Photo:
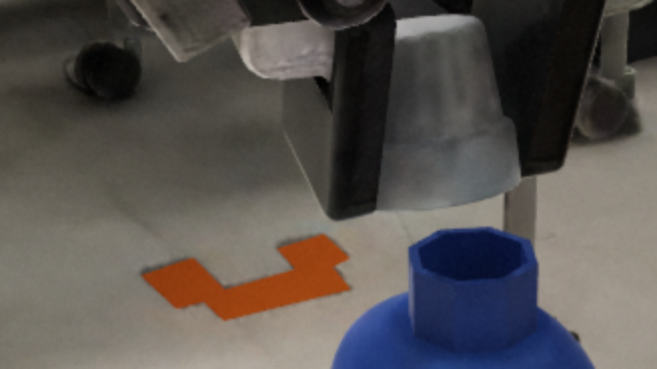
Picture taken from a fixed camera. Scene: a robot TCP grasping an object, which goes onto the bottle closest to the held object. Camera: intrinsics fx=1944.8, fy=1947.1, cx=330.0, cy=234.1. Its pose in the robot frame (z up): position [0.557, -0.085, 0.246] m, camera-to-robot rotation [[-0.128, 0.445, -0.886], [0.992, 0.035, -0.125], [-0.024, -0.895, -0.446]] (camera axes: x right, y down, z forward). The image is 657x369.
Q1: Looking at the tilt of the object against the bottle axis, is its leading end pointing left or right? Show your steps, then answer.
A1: Leading end at (434, 191)
20 mm back along its center line: (415, 51)
If it were straight, that would be at (434, 58)
The difference has a component of 19.0 px left
At about 7.3 px/mm, that's 19.0 / 7.3 = 2.6 mm
Its rear end leans asin(2.6 / 20) = 7° that way, so its leading end points right
=> right
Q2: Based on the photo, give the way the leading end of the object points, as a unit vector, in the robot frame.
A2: [0.21, 0.14, -0.97]
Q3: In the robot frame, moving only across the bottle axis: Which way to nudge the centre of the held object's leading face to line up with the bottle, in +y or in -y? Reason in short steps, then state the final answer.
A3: Move right ≈ 5.6 mm, along [-0.07, 1.00, 0.00]
Move away from the camera ≈ 7.6 mm, along [-1.00, -0.07, 0.00]
y: 5.6 × 1.0 + 7.6 × -0.07 = 5.1 mm
=> +y
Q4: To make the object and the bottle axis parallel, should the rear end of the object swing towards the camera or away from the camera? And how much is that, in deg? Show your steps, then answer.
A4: If it were straight, the object would be seen about 65° from end-on
It's seen about 78° from end-on
Its rear end leans 78 - 65 = 13° away from the camera, so its leading end points towards the camera
=> towards, 13 degrees
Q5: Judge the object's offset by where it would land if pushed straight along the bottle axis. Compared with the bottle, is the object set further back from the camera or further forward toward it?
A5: Further forward
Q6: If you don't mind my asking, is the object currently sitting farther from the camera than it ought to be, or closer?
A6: closer
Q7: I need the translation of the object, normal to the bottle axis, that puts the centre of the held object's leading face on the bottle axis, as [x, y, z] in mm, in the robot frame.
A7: [-7.9, 5.1, 0.0]
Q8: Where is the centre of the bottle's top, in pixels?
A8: (473, 255)
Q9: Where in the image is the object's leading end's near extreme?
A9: (430, 211)
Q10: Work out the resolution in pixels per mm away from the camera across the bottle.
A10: 3.1
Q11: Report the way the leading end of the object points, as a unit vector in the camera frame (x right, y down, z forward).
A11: [0.14, 0.96, 0.23]
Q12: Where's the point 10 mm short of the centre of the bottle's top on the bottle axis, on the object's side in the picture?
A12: (473, 193)
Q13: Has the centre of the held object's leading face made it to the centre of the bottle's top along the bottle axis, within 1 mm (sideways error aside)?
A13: no
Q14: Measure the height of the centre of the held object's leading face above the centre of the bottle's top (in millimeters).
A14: 13.9 mm
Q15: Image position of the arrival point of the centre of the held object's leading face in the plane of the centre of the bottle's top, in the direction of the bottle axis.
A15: (434, 278)
